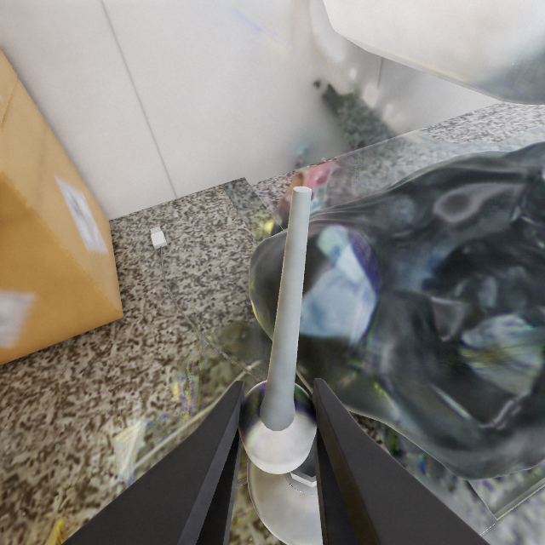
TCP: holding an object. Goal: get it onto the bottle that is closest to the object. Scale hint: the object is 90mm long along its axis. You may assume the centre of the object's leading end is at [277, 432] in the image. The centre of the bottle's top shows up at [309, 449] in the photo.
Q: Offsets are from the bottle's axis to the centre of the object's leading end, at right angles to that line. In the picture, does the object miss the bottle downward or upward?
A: It misses upward in the picture.
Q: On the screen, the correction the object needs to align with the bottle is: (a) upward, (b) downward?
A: (b) downward
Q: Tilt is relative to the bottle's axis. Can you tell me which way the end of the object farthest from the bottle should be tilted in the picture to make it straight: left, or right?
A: Left
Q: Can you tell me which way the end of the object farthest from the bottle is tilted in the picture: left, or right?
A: Right
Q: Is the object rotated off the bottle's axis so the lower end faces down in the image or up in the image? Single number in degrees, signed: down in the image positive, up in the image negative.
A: 1
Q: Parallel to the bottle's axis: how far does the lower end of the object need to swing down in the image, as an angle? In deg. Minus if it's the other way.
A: -1
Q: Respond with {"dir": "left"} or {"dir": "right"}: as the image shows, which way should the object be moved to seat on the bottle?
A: {"dir": "right"}
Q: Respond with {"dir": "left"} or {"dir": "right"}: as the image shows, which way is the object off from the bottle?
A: {"dir": "left"}
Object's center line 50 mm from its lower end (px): [277, 376]
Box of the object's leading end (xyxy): [242, 397, 312, 474]
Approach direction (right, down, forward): [0.08, 0.64, 0.76]
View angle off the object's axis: 14°
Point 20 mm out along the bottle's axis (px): [310, 435]
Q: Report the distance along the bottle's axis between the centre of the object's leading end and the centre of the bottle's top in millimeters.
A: Can't tell exactly when looking along the axis: roughly 0 to 11 mm. A look from the side would help.
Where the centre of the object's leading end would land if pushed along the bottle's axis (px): [278, 436]
